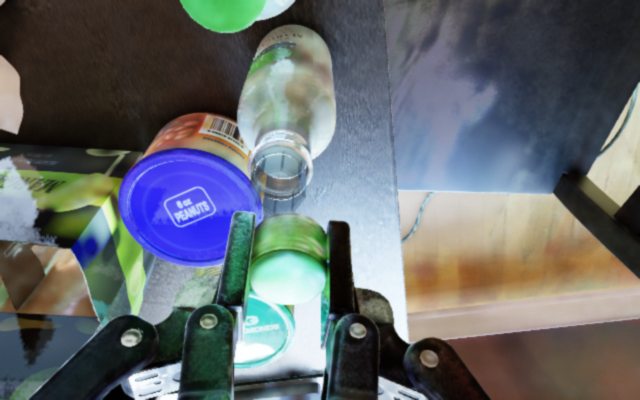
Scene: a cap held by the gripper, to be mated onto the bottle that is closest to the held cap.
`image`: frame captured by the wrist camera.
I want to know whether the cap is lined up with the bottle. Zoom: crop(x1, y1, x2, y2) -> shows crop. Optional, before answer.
crop(190, 110, 380, 300)
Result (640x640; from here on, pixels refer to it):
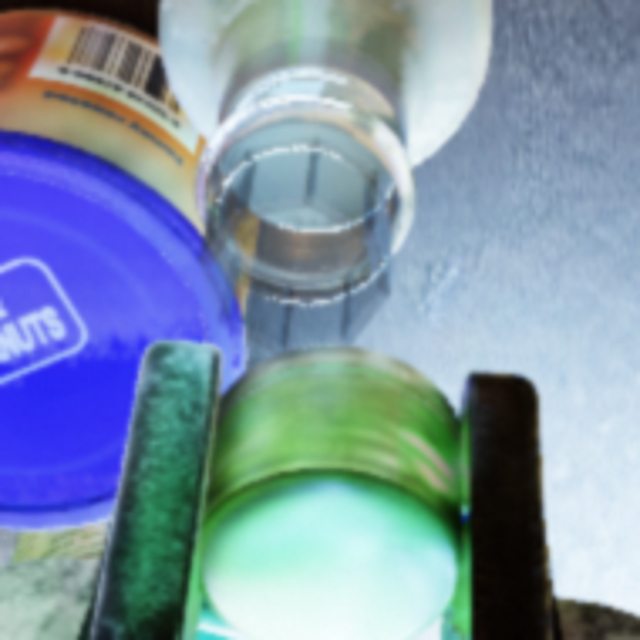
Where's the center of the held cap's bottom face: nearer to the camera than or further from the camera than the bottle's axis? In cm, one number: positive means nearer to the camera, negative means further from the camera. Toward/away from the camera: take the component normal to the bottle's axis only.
-0.90
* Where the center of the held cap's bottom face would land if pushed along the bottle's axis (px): (342, 352)
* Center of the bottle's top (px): (295, 279)
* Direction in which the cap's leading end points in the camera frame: [-0.01, -0.60, 0.80]
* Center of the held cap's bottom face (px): (336, 441)
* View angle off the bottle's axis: 32°
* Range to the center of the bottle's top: 16.8 cm
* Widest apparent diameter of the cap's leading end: 253 px
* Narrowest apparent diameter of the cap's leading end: 187 px
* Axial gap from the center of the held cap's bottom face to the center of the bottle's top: 1.58 cm
